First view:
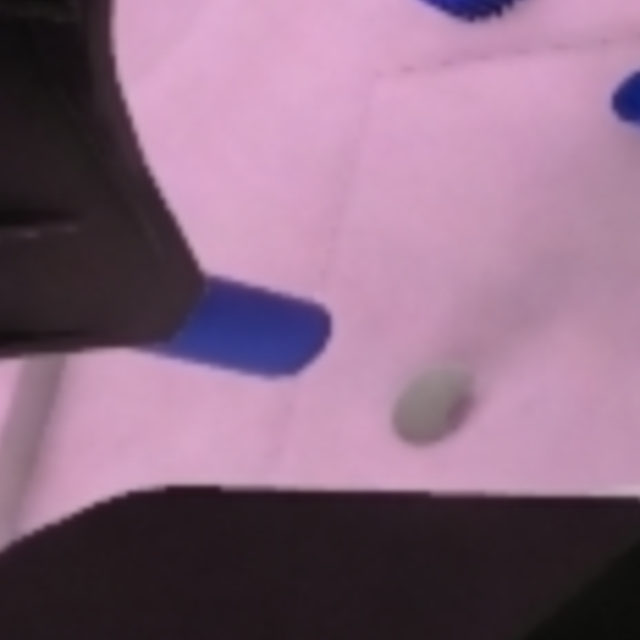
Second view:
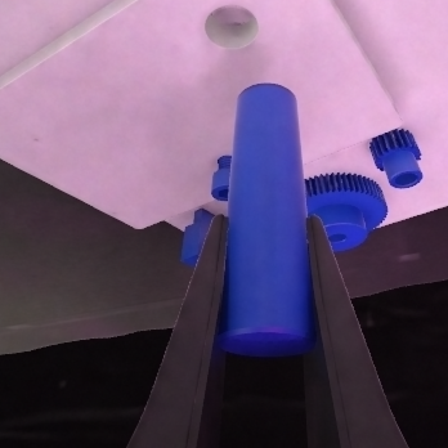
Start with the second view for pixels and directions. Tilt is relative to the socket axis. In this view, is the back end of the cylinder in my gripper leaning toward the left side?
Yes
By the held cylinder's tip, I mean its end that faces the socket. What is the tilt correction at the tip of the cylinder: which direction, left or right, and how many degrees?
Left, 3.3°
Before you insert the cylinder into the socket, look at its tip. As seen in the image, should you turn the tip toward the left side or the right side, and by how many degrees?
The left side, 3.3 degrees
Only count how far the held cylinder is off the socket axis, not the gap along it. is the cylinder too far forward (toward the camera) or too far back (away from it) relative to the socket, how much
too far back, 4.0 mm
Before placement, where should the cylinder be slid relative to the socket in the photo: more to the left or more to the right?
It should be slid more to the left.
